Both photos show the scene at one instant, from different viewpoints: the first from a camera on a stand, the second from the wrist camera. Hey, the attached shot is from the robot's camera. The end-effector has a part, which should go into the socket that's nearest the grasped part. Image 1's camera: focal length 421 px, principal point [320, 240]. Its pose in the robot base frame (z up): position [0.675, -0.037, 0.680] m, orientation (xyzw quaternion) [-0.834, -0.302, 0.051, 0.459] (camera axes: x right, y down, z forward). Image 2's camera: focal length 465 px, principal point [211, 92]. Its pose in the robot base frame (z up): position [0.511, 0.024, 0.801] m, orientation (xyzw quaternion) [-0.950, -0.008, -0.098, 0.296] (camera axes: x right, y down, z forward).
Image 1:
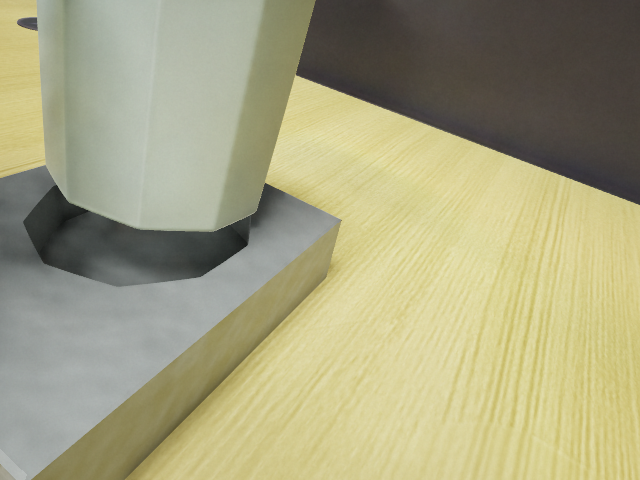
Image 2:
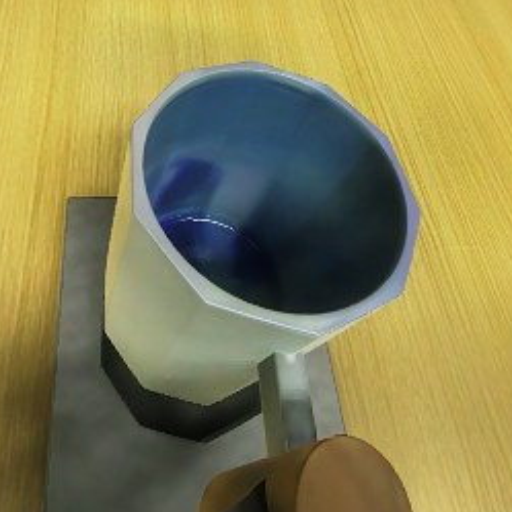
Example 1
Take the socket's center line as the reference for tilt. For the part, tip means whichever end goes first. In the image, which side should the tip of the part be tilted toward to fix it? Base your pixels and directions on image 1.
Right
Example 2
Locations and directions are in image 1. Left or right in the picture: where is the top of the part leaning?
Right
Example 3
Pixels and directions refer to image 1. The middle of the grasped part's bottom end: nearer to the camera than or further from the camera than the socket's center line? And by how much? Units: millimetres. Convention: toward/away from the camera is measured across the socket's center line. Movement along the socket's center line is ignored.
7.5 mm further
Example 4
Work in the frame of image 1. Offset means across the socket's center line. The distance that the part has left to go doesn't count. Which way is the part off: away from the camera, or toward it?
away
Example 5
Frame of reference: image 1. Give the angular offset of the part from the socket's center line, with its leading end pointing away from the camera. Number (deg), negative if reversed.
-1
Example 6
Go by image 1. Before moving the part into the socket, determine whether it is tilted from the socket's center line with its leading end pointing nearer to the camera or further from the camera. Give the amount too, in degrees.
1° nearer
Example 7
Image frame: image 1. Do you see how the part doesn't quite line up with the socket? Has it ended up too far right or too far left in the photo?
It's ended up too far right.
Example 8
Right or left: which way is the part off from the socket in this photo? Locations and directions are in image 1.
It's off to the right.
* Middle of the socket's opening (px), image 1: [148, 214]
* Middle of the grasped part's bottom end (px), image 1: [163, 177]
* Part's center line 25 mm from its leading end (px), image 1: [171, 119]
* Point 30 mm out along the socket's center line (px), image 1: [145, 147]
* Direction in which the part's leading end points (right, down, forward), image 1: [-0.30, 0.81, 0.51]
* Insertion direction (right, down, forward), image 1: [-0.19, 0.80, 0.57]
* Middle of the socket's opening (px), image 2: [197, 323]
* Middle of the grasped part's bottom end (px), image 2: [197, 294]
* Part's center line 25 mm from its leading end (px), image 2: [210, 273]
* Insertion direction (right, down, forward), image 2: [-0.19, 0.56, 0.81]
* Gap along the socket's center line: 13.3 mm
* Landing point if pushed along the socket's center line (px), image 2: [192, 300]
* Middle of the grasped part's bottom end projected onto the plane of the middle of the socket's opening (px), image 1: [164, 204]
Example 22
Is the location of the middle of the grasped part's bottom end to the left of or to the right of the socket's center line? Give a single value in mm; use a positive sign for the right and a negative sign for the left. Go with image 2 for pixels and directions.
-2.6
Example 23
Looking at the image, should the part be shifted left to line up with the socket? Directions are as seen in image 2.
No
